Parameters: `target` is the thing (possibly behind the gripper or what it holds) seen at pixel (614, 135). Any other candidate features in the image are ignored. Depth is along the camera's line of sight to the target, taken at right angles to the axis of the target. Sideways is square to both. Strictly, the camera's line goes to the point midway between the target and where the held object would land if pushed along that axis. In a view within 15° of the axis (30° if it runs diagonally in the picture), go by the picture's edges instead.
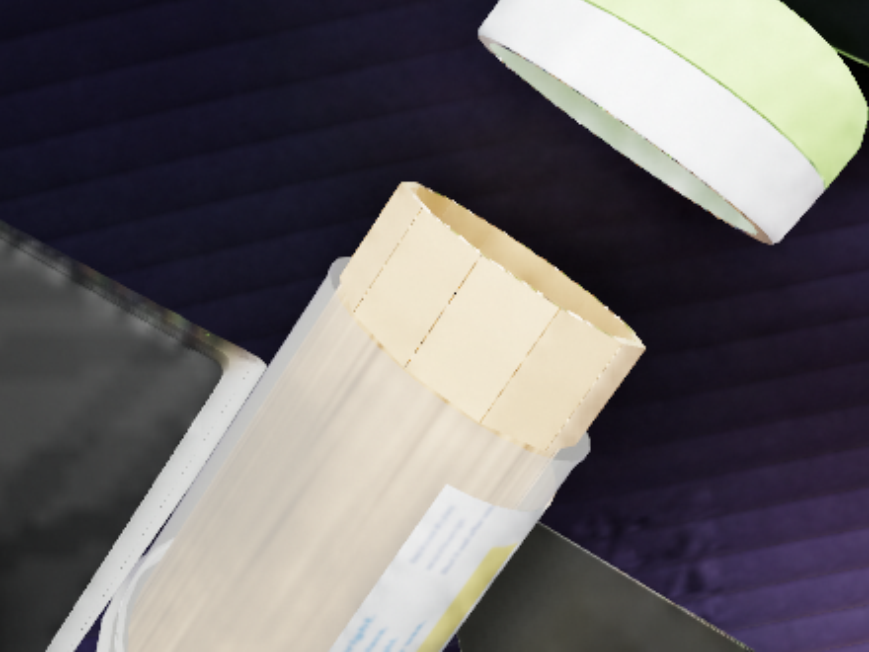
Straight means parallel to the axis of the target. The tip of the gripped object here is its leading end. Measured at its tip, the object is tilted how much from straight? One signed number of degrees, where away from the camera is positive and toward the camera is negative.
+3.0°

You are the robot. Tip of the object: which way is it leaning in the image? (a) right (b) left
b

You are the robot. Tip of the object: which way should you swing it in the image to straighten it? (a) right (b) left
a
